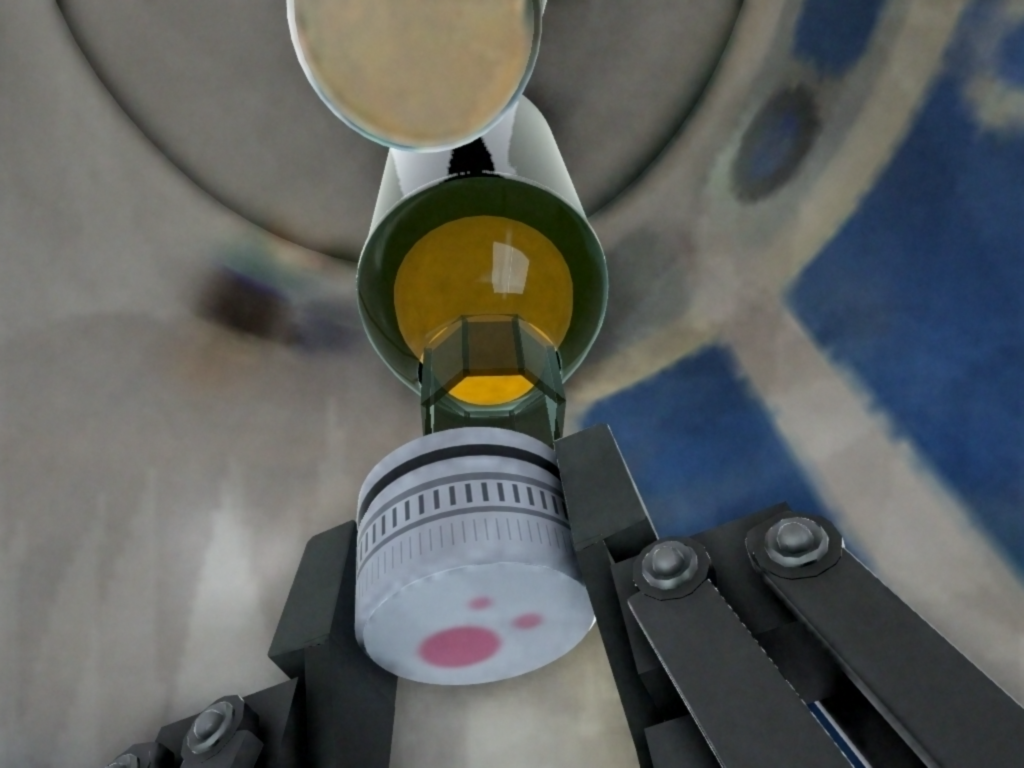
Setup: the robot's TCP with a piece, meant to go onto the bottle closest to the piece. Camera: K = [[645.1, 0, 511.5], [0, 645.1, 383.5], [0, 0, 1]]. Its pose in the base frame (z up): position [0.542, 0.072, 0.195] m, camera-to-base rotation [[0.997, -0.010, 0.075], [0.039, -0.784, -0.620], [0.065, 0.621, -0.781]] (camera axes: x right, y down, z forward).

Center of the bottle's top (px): x=494, y=425
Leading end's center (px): x=467, y=503
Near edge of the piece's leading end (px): x=462, y=427
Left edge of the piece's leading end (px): x=358, y=515
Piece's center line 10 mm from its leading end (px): x=474, y=566
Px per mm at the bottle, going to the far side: 4.8
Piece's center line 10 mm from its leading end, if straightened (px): x=468, y=565
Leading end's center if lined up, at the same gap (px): x=499, y=502
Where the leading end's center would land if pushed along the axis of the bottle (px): x=466, y=425

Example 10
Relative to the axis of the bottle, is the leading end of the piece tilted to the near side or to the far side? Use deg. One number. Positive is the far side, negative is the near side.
-2.5

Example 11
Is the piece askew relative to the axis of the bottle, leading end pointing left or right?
Left

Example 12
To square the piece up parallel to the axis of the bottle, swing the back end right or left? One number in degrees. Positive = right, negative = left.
-4.3

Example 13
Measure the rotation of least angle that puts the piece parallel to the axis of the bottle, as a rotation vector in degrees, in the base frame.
[-2, -4, 0]

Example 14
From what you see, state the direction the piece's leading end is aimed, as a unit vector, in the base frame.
[-0.08, 0.04, -1.00]

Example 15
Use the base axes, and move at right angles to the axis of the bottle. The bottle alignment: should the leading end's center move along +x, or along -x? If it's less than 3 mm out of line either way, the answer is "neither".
+x
